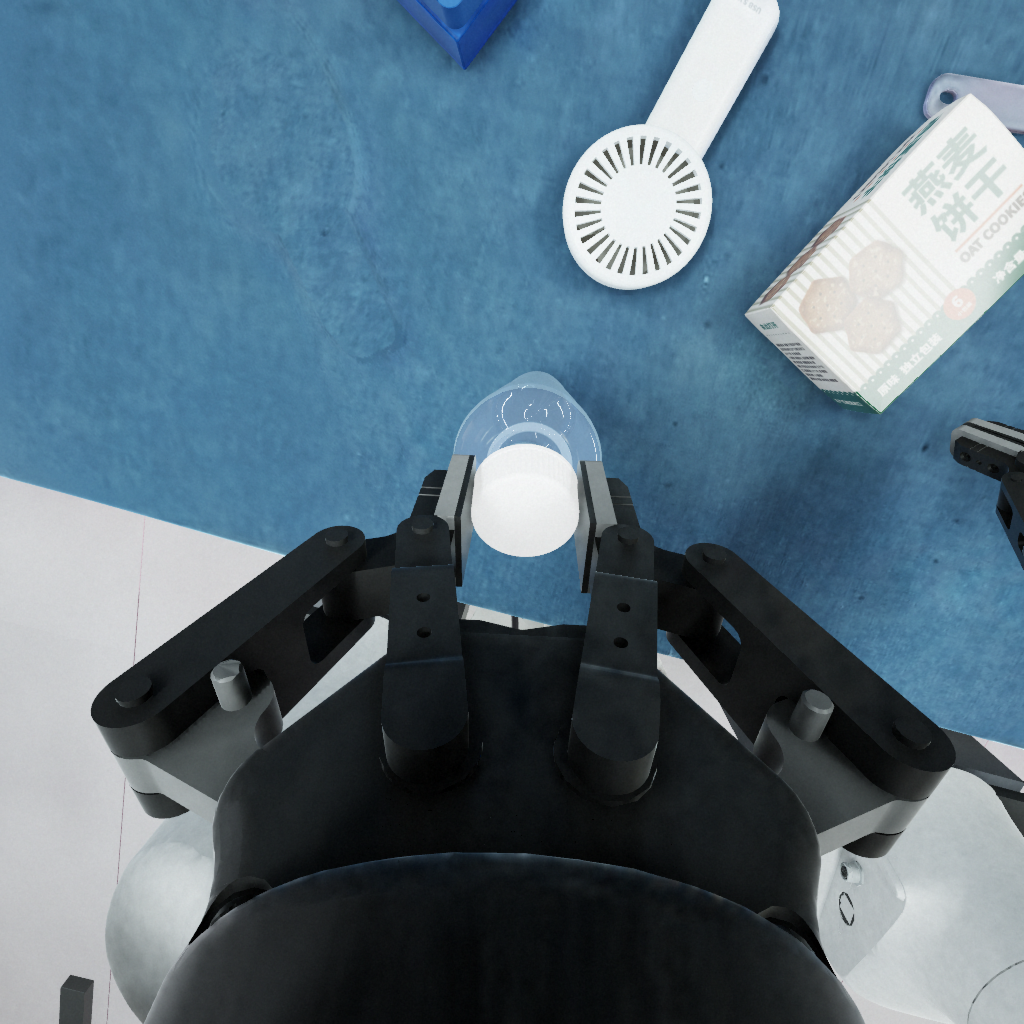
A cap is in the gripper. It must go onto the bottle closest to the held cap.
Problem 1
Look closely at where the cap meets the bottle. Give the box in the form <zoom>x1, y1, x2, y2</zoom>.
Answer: <zoom>430, 400, 620, 590</zoom>
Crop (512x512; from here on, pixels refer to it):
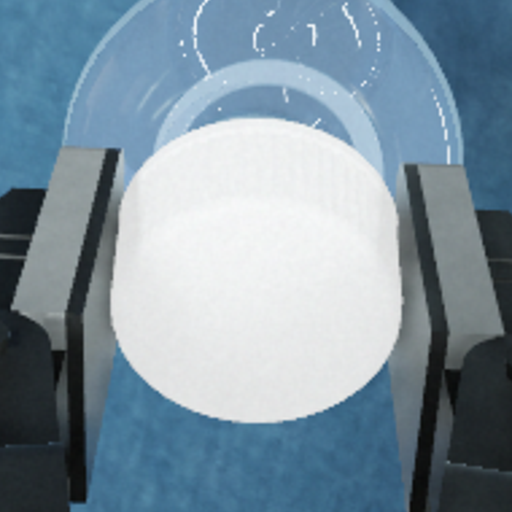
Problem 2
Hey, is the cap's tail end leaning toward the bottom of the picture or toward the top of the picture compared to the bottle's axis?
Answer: down
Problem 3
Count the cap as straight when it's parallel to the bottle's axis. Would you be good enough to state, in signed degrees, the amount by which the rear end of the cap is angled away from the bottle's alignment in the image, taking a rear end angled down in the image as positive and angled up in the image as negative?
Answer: +23.7°
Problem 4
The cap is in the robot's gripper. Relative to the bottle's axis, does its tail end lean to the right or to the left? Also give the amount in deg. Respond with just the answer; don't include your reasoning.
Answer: right, 1.1°
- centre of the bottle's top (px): x=266, y=178
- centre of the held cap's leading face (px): x=257, y=237
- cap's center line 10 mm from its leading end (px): x=256, y=292
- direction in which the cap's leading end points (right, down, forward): [0.03, -0.63, 0.78]
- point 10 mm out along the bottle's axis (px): x=264, y=192
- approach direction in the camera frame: [0.05, -0.26, 0.96]
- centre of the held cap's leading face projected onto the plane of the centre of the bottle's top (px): x=264, y=181
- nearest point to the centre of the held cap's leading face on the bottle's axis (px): x=259, y=233
